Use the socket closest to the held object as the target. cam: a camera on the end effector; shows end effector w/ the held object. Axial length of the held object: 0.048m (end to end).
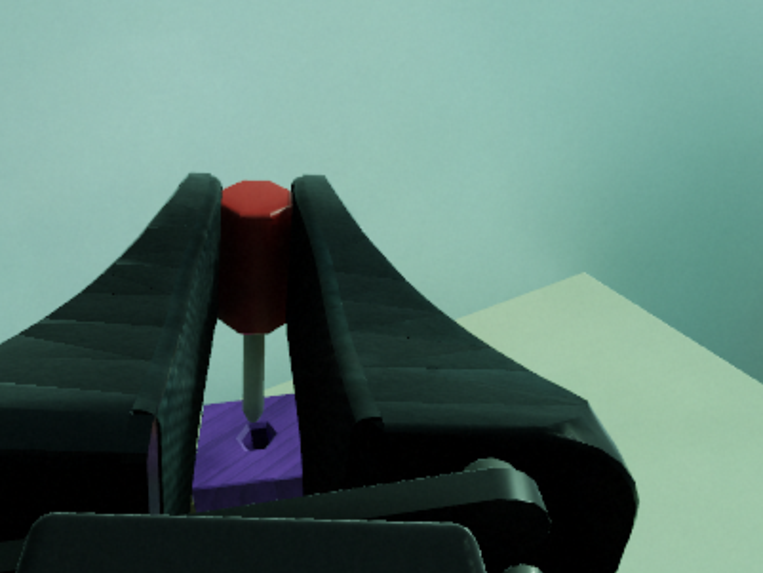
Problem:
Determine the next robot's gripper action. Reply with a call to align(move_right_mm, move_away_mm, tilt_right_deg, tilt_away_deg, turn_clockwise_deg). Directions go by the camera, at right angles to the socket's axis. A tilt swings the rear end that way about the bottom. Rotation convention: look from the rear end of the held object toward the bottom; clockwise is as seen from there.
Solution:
align(0.0, 2.5, -10, 6, 0)

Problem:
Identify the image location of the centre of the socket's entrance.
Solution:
x=256, y=435

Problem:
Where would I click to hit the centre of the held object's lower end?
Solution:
x=252, y=419

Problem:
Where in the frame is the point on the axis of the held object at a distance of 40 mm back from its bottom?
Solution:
x=255, y=236

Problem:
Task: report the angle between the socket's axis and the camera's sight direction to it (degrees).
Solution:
49°

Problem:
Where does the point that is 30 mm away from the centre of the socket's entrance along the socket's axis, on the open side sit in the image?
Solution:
x=228, y=303

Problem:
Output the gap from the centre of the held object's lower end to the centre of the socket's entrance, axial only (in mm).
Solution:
6.1 mm

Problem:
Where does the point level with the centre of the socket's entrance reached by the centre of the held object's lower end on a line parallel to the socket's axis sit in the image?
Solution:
x=258, y=445
